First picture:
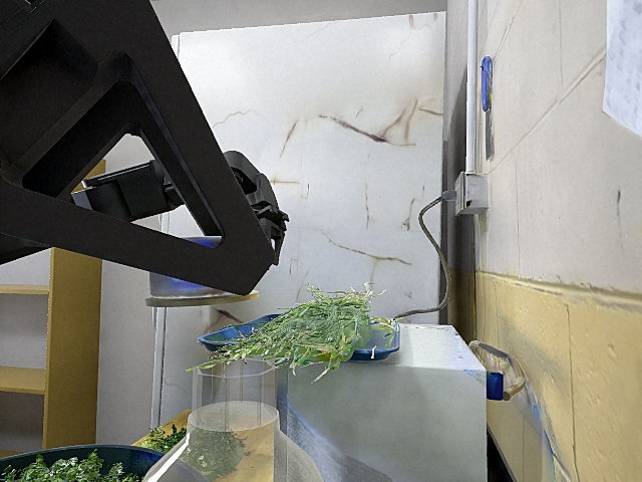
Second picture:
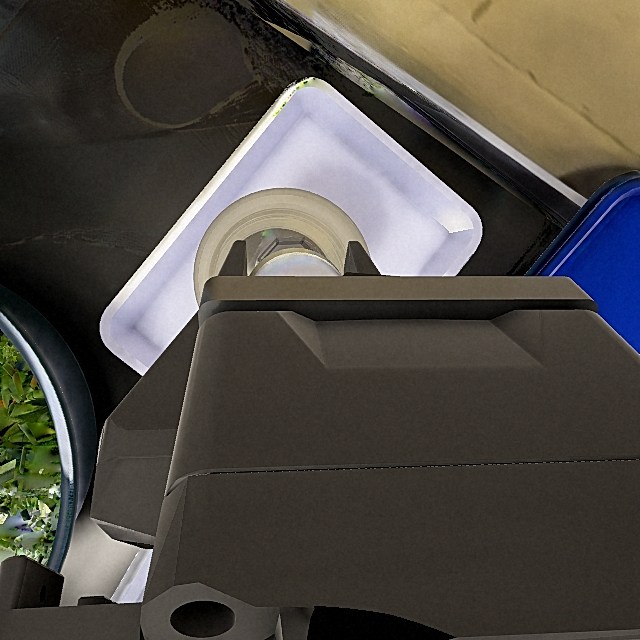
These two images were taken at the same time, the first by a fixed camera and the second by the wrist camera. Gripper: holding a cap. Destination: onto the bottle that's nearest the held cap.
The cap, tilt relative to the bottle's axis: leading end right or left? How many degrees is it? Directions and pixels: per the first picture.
4 deg right
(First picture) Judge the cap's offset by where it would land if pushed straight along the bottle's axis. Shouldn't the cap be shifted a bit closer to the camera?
No
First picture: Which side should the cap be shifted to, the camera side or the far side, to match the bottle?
The far side, 1.6 mm.
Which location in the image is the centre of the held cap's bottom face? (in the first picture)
[203, 300]
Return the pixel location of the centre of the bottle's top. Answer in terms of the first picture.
[235, 367]
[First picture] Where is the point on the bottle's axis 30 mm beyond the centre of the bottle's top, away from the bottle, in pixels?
[237, 268]
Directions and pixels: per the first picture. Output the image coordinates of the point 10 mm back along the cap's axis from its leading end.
[202, 266]
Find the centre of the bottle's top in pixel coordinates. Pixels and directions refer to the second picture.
[291, 271]
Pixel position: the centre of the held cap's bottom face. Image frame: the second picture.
[295, 300]
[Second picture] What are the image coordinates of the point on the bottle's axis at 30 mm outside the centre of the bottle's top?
[296, 267]
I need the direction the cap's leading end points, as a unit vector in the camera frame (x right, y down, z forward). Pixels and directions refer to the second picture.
[-0.09, -0.12, 0.99]
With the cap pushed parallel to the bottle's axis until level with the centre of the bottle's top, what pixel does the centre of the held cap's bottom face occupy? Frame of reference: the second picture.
[292, 299]
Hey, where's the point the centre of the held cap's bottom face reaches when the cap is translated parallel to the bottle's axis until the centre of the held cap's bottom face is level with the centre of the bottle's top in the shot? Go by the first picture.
[202, 369]
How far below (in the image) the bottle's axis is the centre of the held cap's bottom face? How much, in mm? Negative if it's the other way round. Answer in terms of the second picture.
9.9
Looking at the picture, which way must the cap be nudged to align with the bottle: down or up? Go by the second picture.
Up
